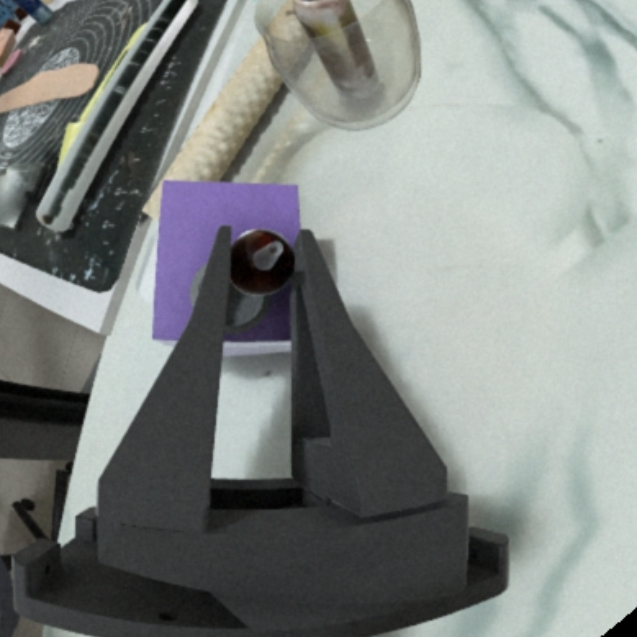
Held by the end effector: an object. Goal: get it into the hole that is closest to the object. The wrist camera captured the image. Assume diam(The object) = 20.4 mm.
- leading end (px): [256, 266]
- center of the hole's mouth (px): [230, 293]
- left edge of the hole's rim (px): [197, 292]
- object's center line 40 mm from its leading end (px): [274, 249]
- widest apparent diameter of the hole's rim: 66 px
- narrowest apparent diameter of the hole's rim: 63 px
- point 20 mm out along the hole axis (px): [234, 281]
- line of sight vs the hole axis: 11°

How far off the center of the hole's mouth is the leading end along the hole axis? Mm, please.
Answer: Can't tell exactly when looking along the axis: probably 0 to 12 mm. A look from the side would help.
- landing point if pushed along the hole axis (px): [254, 270]
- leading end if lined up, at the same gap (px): [231, 290]

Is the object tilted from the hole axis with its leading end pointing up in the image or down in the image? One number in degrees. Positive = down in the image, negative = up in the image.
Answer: -9

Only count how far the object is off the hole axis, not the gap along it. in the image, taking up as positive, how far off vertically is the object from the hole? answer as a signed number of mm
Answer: +9 mm

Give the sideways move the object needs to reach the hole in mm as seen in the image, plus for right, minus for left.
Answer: -8 mm

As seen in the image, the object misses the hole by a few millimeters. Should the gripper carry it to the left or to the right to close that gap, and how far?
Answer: To the left, 8 mm
